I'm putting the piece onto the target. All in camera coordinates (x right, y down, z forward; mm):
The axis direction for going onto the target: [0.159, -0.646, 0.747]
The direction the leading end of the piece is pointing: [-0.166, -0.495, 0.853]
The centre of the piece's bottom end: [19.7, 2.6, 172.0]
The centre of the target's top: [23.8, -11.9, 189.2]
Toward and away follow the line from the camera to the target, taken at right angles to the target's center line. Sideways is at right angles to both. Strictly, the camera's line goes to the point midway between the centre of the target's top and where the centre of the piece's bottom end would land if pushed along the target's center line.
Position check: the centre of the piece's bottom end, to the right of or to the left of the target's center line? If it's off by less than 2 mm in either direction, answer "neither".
neither
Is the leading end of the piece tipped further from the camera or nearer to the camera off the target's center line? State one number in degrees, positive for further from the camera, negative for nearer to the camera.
11.3
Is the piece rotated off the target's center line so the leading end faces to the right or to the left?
Left
